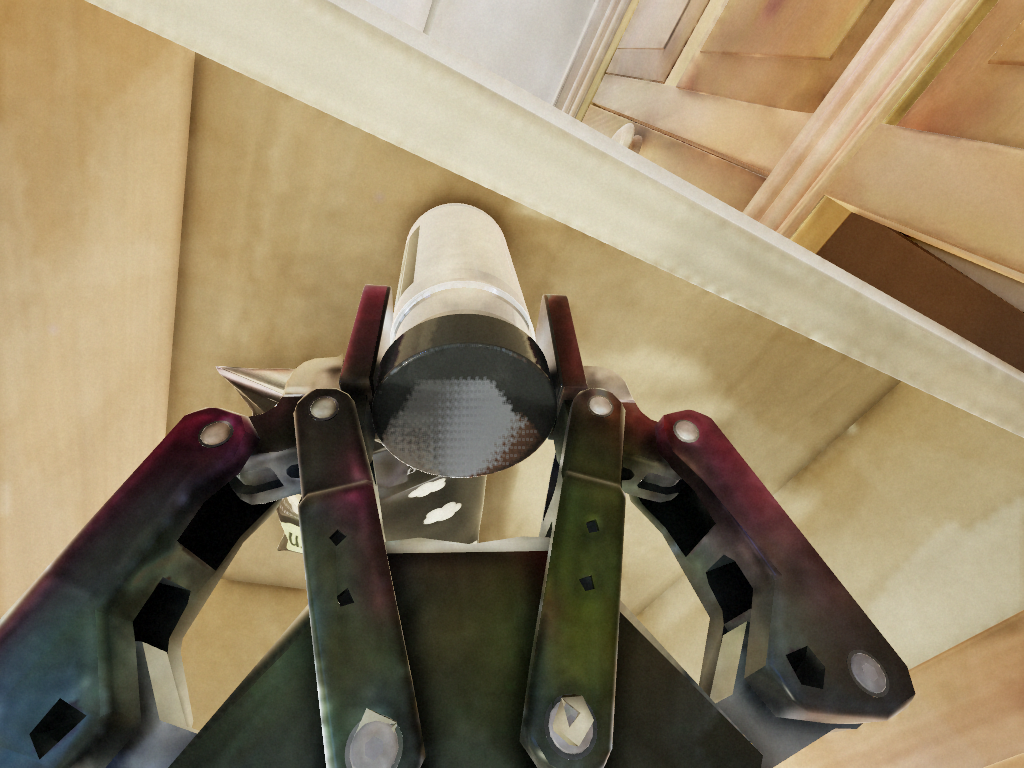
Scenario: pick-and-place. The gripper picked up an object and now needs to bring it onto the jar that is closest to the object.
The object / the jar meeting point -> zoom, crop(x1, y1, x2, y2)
crop(320, 210, 630, 520)
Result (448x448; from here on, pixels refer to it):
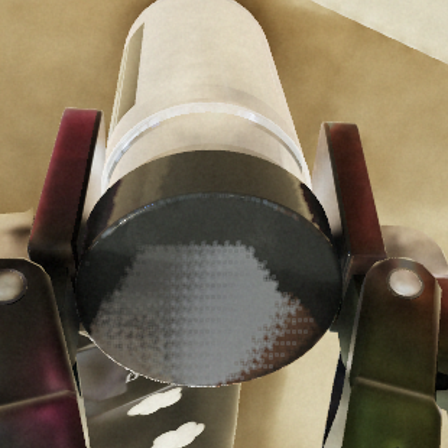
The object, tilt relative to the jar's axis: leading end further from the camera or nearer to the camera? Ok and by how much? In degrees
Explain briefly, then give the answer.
If it were straight, the object would be seen about 37° from end-on
It's seen about 40° from end-on
Its rear end leans 40 - 37 = 3° further from the camera, so its leading end points nearer to the camera
=> nearer, 3 degrees
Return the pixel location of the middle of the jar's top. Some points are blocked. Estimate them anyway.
(210, 238)
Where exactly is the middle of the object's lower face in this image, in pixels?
(209, 255)
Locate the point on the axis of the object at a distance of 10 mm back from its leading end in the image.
(211, 293)
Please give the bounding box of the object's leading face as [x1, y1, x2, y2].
[82, 149, 331, 339]
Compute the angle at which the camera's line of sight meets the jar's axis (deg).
35 degrees
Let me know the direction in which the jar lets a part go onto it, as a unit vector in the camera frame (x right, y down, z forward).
[-0.11, -0.59, 0.80]
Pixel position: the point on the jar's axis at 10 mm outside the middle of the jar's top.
(212, 271)
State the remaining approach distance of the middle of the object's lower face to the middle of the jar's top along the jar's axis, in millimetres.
5.2 mm
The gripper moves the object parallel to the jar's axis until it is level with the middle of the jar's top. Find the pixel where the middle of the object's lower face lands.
(208, 238)
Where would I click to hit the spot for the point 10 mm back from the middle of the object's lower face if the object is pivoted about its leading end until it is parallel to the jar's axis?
(211, 290)
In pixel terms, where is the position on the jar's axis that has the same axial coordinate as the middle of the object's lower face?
(211, 254)
